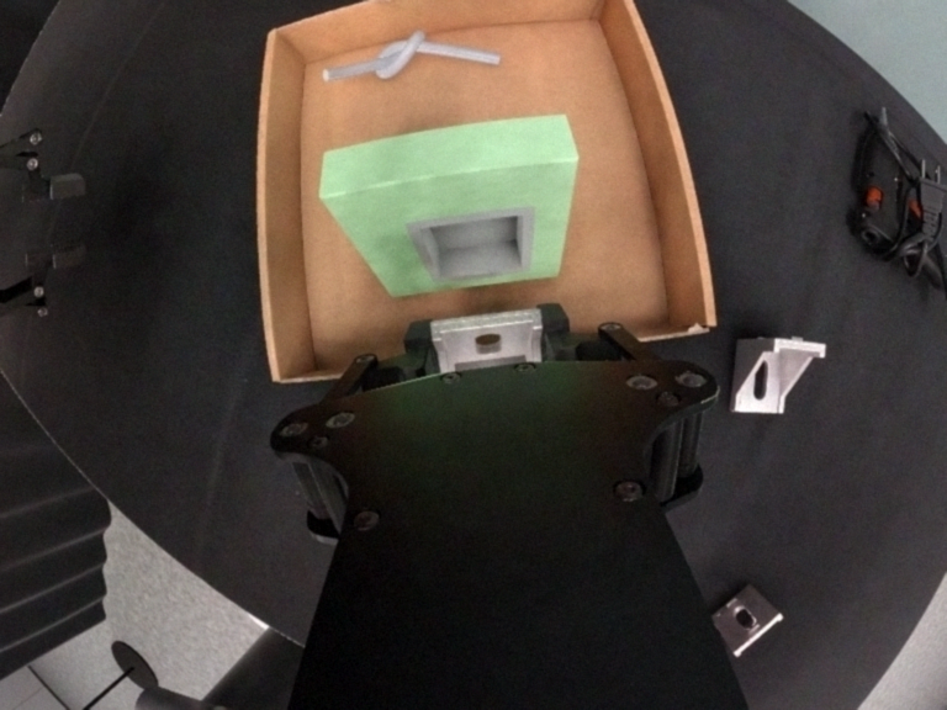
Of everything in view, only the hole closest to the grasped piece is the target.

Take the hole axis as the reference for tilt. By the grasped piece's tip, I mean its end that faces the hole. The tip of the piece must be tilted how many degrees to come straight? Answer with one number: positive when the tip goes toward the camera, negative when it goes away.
+2°
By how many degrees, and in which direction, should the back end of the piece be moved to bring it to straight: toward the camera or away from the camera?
2°, away from the camera
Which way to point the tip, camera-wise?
Toward the camera.
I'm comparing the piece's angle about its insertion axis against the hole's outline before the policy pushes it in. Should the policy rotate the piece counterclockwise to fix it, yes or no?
Yes.
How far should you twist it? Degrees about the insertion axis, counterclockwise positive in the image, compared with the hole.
+2
